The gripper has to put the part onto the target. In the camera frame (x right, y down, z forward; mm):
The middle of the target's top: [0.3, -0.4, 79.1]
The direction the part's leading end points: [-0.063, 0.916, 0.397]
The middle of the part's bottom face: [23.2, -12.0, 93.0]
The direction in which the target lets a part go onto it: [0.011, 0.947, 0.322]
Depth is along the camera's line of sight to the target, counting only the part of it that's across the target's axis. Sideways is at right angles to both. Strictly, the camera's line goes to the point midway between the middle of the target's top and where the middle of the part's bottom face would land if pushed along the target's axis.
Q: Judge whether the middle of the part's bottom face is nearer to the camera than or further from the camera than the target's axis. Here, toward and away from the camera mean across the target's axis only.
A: Further
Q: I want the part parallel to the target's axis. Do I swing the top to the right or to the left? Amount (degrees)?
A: Left, 5°
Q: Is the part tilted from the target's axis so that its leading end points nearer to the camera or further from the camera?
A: Further
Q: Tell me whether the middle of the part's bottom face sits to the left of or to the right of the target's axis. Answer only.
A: Right
